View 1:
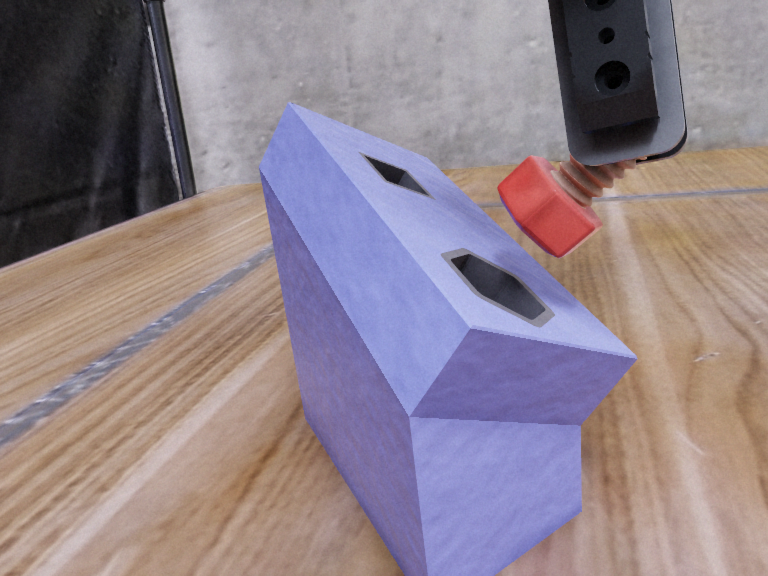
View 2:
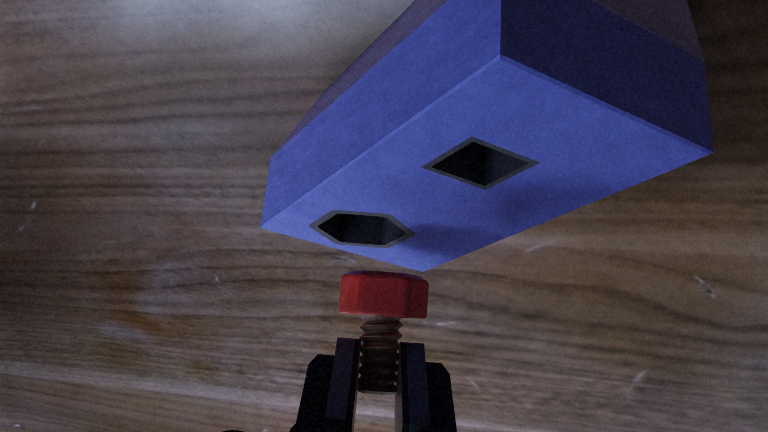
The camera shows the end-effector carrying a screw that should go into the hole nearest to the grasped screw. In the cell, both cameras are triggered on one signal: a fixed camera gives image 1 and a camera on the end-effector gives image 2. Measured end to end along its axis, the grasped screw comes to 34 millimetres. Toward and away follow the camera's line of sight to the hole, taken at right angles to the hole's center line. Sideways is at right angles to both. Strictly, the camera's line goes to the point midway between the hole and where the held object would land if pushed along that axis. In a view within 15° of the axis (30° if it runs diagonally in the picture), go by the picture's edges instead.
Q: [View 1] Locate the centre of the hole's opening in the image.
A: [498, 284]
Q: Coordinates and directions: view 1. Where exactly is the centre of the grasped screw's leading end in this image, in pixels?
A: [529, 224]
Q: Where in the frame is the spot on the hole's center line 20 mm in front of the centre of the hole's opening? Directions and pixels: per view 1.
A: [547, 214]
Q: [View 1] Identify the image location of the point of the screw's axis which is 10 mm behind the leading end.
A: [561, 196]
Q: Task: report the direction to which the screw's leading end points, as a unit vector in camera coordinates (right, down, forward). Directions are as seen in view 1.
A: [-0.65, 0.62, 0.45]
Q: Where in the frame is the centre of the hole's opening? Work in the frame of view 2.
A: [361, 230]
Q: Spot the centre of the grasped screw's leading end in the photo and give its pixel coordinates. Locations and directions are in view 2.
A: [385, 273]
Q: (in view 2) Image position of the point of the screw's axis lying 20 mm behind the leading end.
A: [380, 344]
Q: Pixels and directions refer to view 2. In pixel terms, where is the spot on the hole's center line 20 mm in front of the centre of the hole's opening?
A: [356, 294]
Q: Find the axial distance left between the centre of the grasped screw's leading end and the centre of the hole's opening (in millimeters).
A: 14.1
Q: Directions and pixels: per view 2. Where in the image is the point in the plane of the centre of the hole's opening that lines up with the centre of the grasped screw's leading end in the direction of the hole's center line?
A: [389, 227]
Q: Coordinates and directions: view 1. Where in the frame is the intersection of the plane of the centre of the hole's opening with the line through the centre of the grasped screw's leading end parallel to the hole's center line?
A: [497, 271]
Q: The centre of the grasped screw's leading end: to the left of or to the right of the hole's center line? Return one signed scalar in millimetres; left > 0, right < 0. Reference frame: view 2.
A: -8.0
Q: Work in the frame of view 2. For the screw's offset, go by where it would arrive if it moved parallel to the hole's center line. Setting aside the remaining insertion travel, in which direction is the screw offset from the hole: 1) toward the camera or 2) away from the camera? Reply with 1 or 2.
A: 1
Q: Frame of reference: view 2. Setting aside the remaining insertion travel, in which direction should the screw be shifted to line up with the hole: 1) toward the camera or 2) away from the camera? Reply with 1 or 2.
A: 2
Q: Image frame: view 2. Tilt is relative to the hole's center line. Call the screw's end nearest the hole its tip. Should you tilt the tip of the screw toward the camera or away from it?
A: away
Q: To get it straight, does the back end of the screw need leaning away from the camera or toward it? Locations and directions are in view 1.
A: Away from the camera
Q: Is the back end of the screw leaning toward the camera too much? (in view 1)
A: Yes
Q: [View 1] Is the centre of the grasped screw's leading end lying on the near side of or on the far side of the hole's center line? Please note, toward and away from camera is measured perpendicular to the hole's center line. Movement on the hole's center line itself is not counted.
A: far side
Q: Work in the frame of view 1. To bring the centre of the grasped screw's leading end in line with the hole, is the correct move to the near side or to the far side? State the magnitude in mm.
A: 8.5 mm to the near side
